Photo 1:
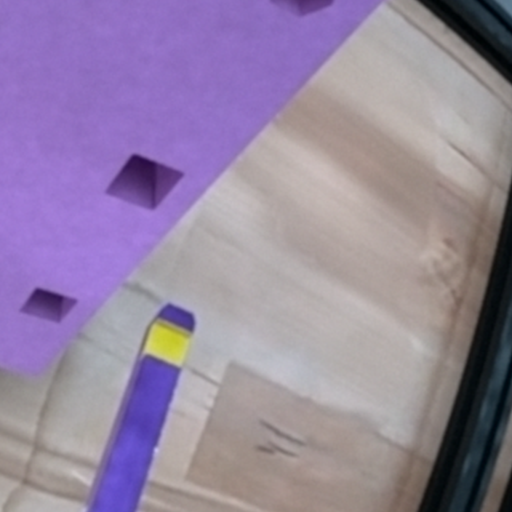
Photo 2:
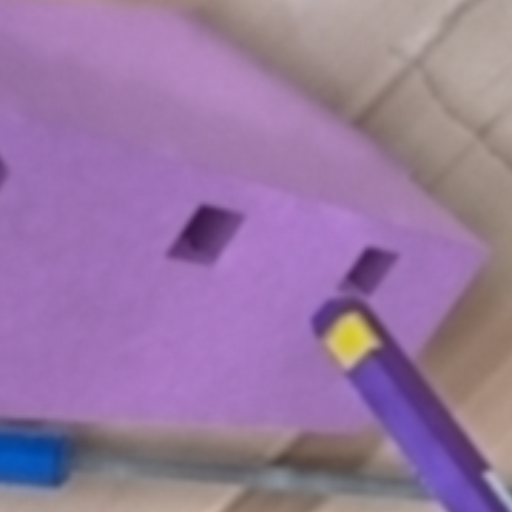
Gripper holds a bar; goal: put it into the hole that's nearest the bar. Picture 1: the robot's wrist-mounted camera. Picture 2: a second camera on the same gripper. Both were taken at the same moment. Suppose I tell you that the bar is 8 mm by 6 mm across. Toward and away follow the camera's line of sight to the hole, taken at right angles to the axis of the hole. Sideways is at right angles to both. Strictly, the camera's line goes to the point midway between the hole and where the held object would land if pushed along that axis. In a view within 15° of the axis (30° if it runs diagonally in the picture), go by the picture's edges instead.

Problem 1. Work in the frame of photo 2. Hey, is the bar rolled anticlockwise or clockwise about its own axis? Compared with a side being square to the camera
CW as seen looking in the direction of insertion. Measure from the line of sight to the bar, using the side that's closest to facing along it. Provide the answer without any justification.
anticlockwise
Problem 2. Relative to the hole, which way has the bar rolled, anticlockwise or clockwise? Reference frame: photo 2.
anticlockwise
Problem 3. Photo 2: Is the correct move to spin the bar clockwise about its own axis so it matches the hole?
yes
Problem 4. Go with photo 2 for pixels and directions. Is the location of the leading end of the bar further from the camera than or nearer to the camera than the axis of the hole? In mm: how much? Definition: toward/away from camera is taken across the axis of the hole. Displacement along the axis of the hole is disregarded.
4 mm nearer
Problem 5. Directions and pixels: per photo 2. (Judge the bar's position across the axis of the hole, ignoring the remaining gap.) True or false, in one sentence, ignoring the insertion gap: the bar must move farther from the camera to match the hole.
True, it must move farther from the camera.
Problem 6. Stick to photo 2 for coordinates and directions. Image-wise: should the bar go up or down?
Down
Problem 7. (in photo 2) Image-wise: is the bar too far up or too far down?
Too far up
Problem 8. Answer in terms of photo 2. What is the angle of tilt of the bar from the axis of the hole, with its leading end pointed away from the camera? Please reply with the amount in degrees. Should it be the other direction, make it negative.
-10
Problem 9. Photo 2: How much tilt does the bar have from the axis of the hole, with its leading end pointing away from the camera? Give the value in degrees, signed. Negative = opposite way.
-10
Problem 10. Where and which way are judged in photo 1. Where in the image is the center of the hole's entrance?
(143, 183)
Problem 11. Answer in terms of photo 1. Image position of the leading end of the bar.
(174, 315)
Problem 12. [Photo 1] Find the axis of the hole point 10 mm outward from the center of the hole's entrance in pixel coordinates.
(140, 226)
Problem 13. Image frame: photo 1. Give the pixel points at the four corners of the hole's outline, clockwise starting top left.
(133, 152), (186, 173), (153, 211), (103, 193)
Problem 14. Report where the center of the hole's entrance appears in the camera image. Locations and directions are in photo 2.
(207, 235)
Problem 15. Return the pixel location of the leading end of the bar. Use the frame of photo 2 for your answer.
(331, 305)
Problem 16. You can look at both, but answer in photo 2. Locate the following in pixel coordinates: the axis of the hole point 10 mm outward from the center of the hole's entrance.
(246, 273)
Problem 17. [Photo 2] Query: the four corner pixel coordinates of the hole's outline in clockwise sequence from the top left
(200, 202), (249, 214), (212, 266), (163, 256)
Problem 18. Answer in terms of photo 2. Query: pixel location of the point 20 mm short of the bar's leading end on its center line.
(411, 412)
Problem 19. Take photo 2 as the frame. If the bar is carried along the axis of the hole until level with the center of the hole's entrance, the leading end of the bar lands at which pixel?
(221, 201)
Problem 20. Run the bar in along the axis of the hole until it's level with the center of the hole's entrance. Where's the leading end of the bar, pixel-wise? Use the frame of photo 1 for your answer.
(179, 188)
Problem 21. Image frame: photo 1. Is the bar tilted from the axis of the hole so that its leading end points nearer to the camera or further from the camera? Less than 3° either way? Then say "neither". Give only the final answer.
neither
